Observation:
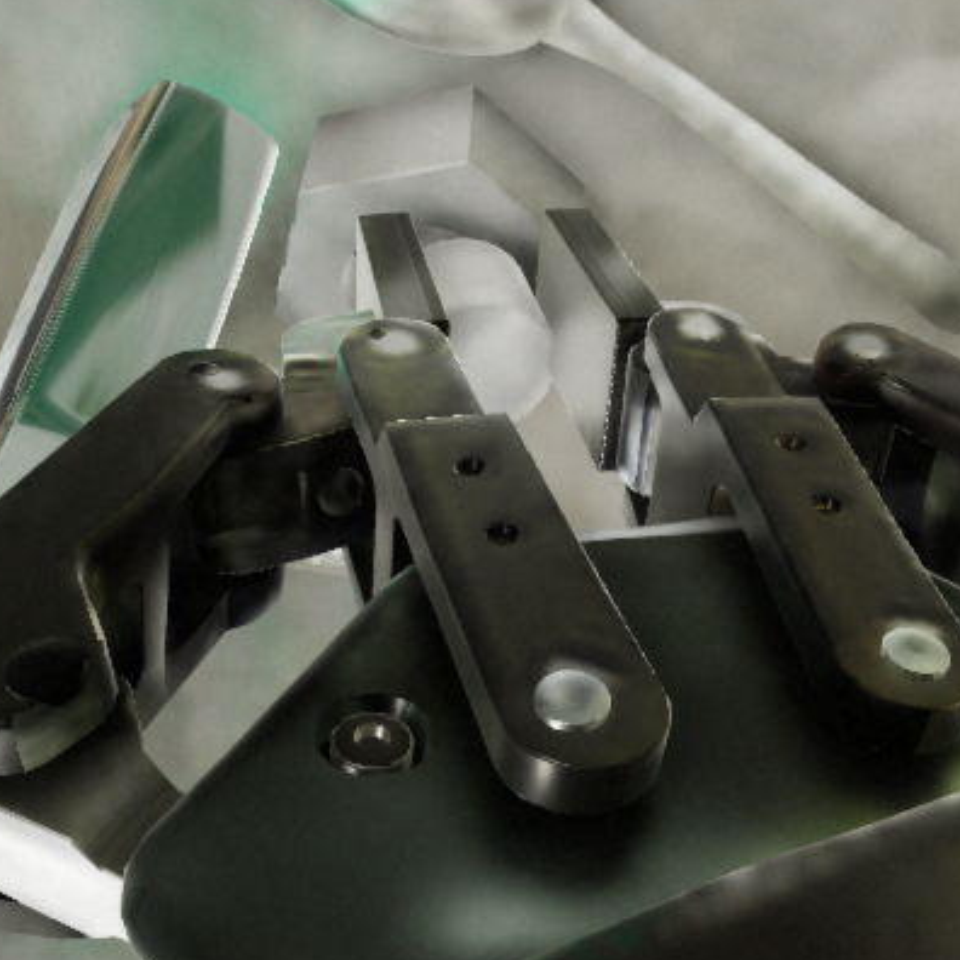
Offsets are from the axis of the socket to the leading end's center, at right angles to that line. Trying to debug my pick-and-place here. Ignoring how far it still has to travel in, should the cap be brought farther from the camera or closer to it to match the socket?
Farther
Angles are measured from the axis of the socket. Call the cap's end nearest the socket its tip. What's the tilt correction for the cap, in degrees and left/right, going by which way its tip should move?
15° right
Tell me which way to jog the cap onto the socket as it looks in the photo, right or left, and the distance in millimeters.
Left, 4.7 millimeters
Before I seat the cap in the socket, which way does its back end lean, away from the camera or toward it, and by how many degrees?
Toward the camera, by 12 degrees.
